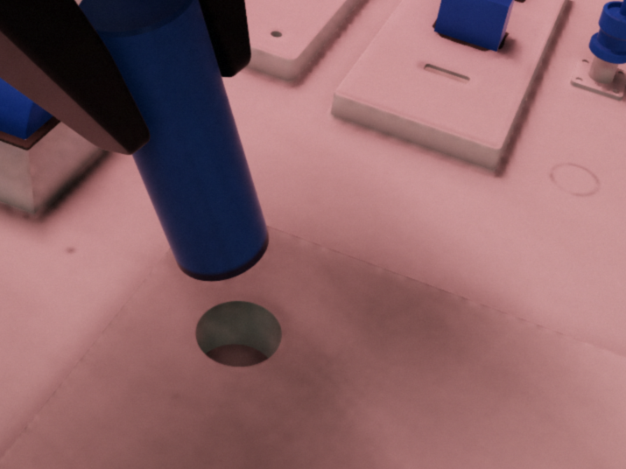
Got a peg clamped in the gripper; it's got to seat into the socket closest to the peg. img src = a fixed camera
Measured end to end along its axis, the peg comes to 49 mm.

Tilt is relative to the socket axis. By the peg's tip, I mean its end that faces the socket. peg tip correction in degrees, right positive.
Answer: -16
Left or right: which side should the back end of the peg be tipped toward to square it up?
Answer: Right
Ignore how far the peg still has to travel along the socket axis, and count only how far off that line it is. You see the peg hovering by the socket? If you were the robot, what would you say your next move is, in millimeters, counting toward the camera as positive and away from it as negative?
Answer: -10 mm
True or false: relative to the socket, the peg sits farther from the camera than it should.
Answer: False
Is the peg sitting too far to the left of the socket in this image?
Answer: Yes
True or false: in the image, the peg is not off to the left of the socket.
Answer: False
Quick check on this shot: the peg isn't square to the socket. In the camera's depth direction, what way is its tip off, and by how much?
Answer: Away from the camera, 3°
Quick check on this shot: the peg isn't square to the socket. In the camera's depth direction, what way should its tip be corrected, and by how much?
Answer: Toward the camera, 3°
